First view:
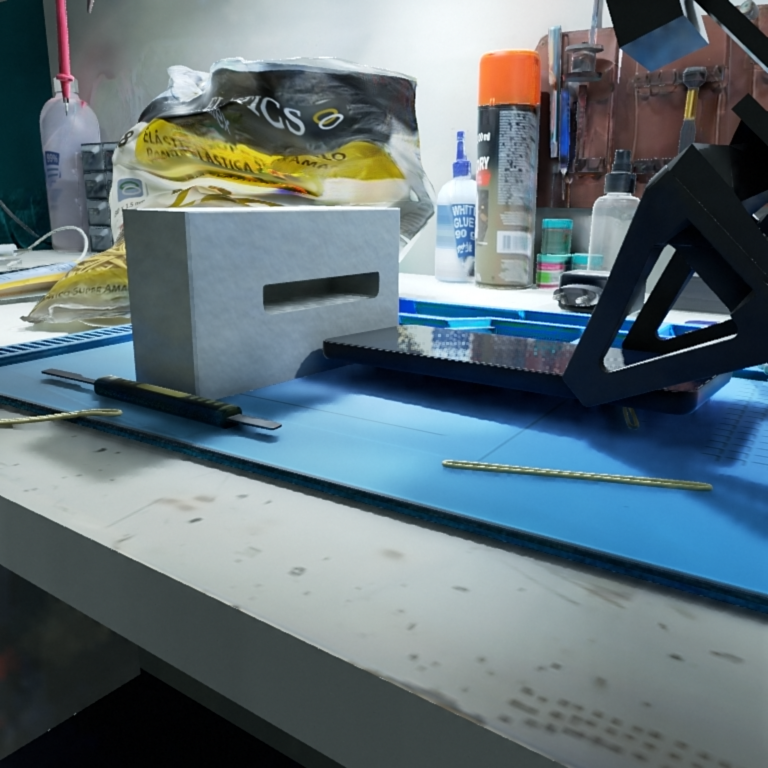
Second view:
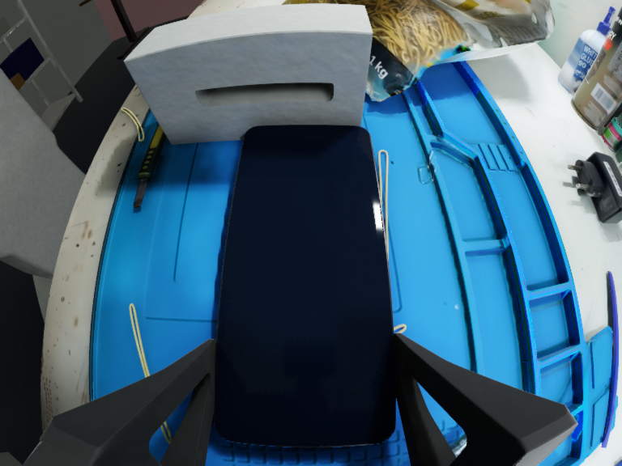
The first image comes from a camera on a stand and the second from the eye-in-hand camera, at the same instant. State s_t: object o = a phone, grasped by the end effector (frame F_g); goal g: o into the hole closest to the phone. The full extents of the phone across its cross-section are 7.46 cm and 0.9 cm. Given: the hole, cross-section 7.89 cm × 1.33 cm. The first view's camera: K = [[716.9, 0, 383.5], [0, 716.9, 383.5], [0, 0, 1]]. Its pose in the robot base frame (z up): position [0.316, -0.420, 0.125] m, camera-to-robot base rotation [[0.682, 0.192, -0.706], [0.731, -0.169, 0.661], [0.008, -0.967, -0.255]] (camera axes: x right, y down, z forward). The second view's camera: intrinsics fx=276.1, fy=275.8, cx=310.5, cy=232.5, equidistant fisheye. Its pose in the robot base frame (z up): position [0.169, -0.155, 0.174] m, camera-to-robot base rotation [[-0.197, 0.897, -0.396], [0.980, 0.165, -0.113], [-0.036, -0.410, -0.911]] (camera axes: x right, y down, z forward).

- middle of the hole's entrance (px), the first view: (326, 291)
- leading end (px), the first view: (363, 339)
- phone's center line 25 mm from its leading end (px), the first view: (405, 344)
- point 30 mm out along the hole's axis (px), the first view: (375, 297)
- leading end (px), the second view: (307, 128)
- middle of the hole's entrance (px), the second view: (261, 93)
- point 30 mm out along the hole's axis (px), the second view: (251, 130)
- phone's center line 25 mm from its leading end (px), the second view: (306, 159)
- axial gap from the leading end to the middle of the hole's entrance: 2.6 mm
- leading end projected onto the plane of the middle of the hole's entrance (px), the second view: (307, 125)
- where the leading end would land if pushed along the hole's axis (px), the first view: (360, 338)
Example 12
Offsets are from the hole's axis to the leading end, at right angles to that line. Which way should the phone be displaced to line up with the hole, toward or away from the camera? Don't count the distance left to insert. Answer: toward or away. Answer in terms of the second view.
toward
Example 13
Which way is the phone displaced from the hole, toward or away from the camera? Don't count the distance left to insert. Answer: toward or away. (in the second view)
away
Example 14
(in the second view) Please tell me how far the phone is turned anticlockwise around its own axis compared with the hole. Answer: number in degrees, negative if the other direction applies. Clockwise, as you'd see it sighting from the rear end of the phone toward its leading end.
-2.0
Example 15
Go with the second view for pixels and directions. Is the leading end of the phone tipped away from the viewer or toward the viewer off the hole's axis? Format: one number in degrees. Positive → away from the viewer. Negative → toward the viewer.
1.4
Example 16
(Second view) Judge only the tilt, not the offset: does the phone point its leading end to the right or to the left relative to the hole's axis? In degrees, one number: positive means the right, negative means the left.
-2.8
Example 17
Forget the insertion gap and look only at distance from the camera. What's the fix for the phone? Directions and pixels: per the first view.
Move it toward the camera.
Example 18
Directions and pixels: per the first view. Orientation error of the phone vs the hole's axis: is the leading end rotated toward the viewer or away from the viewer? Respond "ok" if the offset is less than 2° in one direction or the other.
toward
